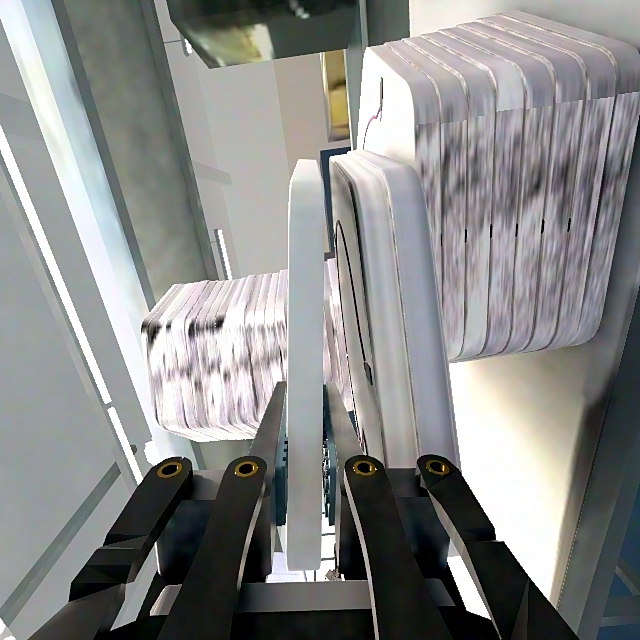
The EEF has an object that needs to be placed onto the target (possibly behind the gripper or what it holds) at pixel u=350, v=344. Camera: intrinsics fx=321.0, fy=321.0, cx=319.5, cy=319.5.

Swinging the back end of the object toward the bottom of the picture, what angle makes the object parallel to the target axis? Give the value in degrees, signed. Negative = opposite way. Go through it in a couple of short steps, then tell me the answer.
Leading end at (314, 349)
10 mm back along its center line: (300, 349)
If it were straight, that would be at (301, 350)
The difference has a component of 1.7 px toward the top of the picture
At about 1.38 px/mm, that's 1.7 / 1.38 = 1.2 mm
Its back end leans asin(1.2 / 10) = 7° that way, so its leading end points toward the bottom of the picture
So: 7
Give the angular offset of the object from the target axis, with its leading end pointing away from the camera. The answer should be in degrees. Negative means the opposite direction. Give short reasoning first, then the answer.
If it were straight, the object would be seen about 93° from end-on
It's seen about 89° from end-on
Its back end leans 93 - 89 = 4° nearer to the camera, so its leading end points further from the camera
So: 4
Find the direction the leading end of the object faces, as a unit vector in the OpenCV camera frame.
[1.00, 0.01, 0.04]
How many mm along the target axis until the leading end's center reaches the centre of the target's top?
26.2 mm
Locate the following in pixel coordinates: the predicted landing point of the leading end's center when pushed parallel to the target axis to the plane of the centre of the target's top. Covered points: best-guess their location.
(350, 345)
